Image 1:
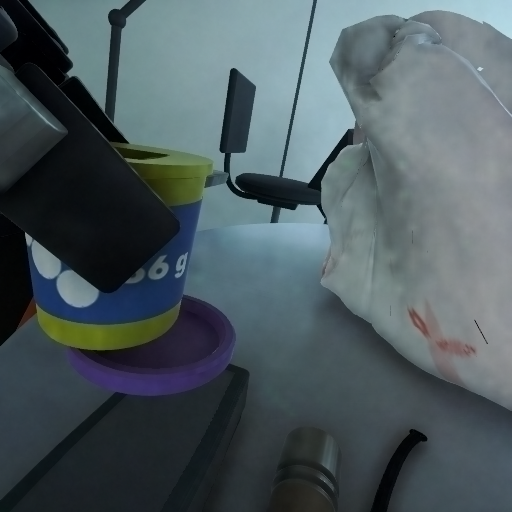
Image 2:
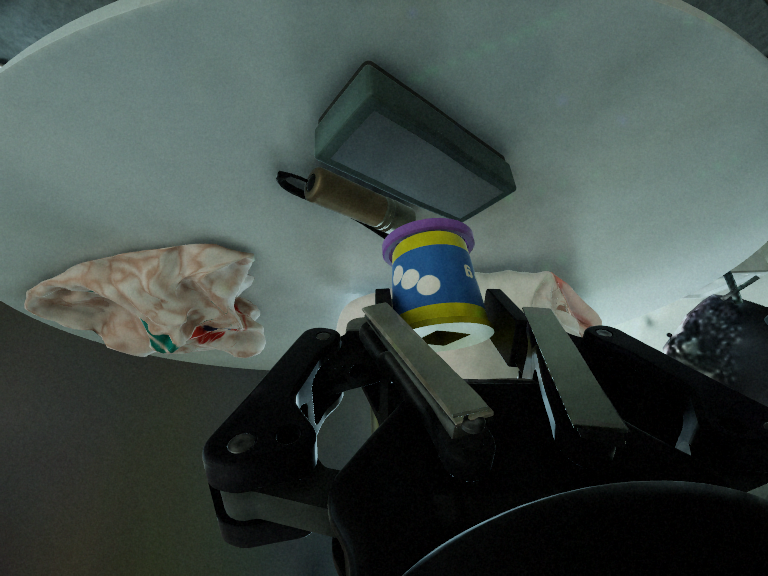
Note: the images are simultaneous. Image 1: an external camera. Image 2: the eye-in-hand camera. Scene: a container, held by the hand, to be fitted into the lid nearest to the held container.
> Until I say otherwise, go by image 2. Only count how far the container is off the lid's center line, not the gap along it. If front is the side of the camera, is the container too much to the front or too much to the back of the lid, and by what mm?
Too much to the front, 13.2 mm.
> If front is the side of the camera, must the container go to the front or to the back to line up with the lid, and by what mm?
To the back, 13.2 mm.
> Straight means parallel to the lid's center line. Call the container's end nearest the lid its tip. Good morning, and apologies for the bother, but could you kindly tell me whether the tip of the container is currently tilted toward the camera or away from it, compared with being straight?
Away
